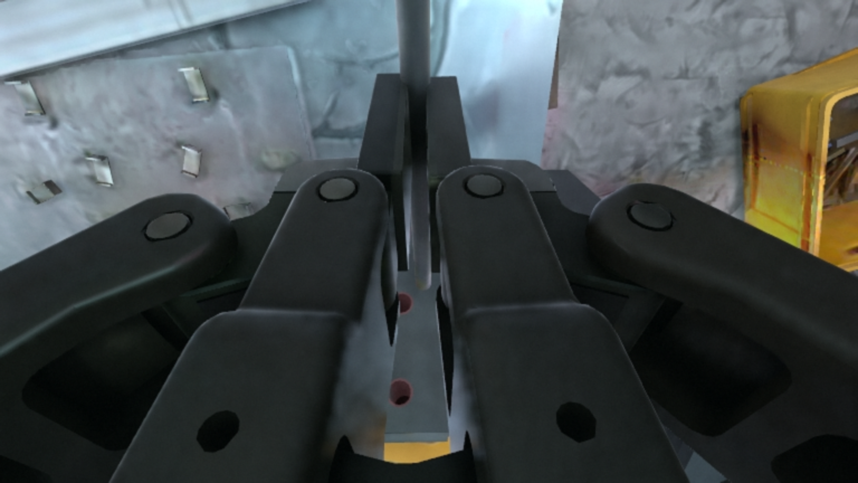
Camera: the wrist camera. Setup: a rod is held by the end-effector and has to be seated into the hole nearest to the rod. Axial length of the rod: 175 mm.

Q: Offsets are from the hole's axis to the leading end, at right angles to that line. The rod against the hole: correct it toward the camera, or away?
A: toward the camera
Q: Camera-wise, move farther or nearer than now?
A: Nearer
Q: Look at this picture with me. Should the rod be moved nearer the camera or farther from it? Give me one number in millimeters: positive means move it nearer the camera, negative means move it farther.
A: +2 mm
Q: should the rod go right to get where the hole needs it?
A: no
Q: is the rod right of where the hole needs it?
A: yes
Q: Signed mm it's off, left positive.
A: -10 mm
